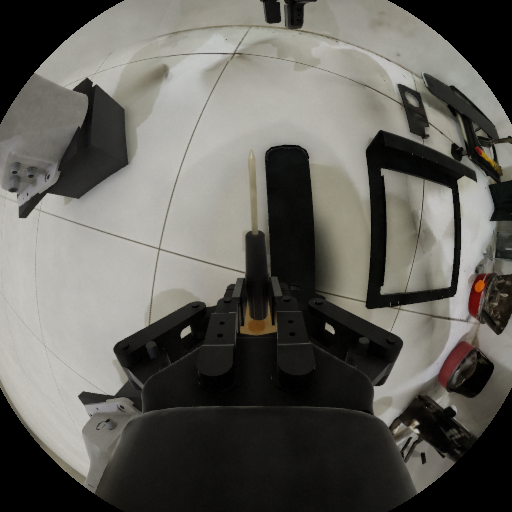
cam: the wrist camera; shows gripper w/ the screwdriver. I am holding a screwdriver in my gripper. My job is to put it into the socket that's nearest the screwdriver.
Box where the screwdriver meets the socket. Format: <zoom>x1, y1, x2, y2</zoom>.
<zoom>190, 240, 320, 370</zoom>
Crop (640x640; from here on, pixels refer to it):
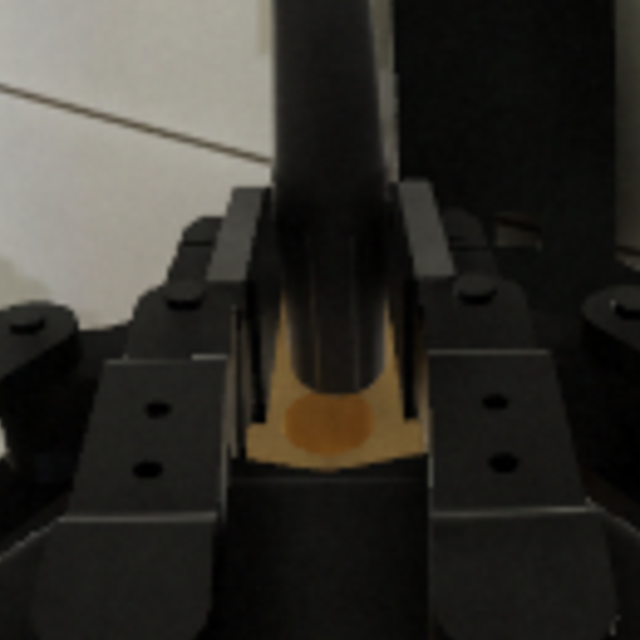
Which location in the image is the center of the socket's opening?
[328, 421]
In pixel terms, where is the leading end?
[338, 367]
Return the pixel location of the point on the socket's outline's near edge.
[329, 455]
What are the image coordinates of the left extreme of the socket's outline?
[281, 423]
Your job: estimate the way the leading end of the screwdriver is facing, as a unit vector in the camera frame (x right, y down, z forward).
[0.04, 0.83, 0.55]
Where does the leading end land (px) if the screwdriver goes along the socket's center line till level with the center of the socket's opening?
[341, 443]
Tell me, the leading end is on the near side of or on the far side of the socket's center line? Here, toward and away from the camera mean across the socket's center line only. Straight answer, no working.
near side
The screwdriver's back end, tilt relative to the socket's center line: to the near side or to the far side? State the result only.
near side
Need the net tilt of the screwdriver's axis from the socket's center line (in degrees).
8 degrees
